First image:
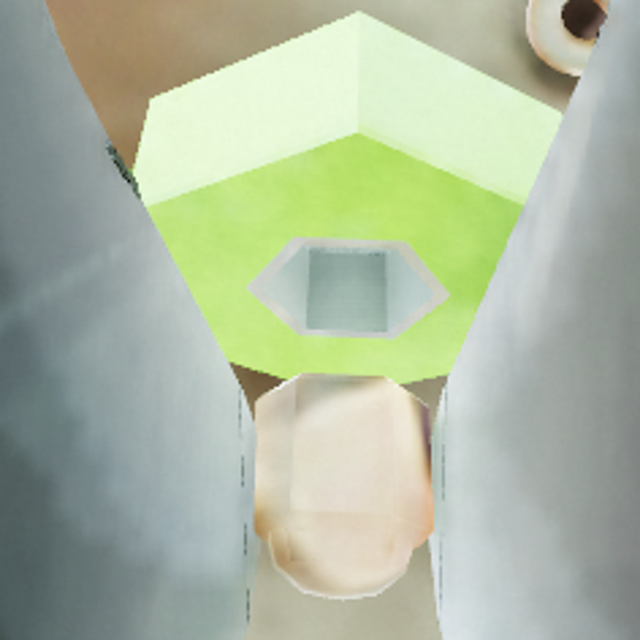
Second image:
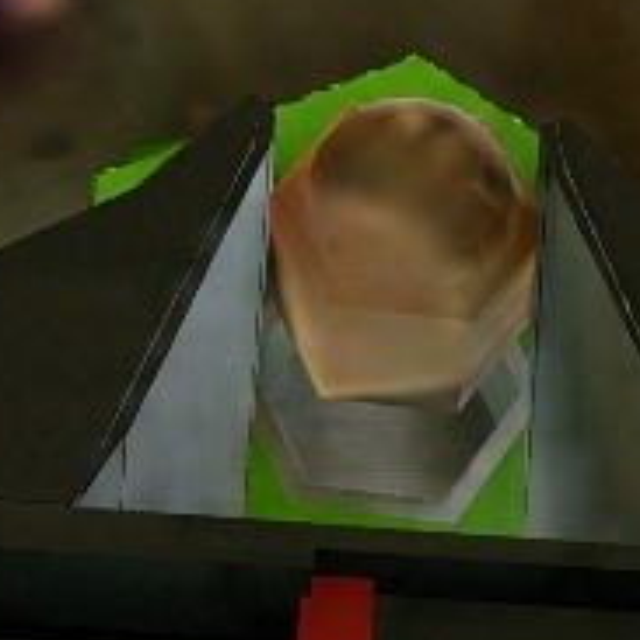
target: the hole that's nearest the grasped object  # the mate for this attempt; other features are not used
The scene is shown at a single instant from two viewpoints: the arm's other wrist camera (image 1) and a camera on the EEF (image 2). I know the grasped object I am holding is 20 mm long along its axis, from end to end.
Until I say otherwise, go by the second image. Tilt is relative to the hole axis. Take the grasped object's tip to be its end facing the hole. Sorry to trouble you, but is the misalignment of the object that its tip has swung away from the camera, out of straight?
No

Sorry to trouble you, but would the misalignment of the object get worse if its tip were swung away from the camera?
No
